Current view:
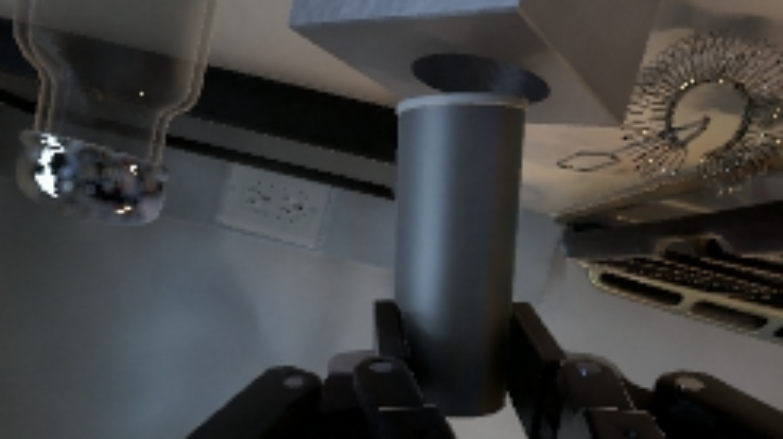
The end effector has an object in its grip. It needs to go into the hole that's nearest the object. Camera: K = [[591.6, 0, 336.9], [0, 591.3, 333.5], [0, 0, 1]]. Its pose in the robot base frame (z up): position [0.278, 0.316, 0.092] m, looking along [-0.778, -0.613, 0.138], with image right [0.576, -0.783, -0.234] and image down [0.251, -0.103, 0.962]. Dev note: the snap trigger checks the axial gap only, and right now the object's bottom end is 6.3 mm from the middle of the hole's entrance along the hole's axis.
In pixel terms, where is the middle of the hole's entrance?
[479, 81]
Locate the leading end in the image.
[461, 104]
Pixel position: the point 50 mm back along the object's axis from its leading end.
[451, 296]
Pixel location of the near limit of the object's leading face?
[465, 92]
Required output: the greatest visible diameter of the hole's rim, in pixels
141 px
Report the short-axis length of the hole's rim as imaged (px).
46 px
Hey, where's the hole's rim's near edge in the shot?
[486, 57]
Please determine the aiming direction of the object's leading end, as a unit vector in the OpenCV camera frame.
[0.01, -0.98, -0.21]
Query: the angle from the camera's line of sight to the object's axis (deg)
81.2°
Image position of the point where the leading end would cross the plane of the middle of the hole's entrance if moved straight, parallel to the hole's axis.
[467, 79]
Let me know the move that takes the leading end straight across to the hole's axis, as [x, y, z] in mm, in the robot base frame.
[1.9, -2.3, 0.0]
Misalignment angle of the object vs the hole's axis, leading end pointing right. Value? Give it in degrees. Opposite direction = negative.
-12.4
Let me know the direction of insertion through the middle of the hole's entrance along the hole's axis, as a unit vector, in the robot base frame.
[0.00, 0.00, -1.00]
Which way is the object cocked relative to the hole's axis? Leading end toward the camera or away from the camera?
toward
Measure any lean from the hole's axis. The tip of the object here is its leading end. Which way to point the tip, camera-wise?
Away from the camera.
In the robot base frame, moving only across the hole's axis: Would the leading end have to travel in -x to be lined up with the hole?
no
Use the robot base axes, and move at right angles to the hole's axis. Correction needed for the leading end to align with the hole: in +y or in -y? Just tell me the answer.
-y
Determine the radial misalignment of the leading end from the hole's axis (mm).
3 mm
